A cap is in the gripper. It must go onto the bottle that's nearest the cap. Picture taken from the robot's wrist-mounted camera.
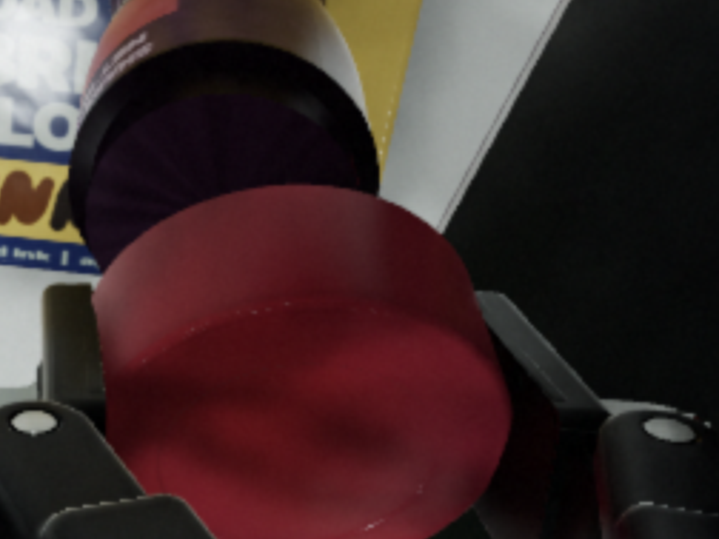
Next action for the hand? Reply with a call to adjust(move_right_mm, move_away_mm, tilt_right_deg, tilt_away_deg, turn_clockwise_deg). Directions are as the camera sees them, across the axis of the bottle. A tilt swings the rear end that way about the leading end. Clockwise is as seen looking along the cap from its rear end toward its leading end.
adjust(-6.5, 1.6, -4, -11, 0)
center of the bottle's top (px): [222, 221]
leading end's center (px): [275, 336]
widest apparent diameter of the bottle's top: 276 px
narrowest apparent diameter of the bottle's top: 239 px
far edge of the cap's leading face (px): [277, 461]
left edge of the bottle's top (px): [84, 229]
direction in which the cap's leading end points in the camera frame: [0.02, -0.66, 0.75]
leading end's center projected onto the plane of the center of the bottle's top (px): [264, 209]
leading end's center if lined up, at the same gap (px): [225, 349]
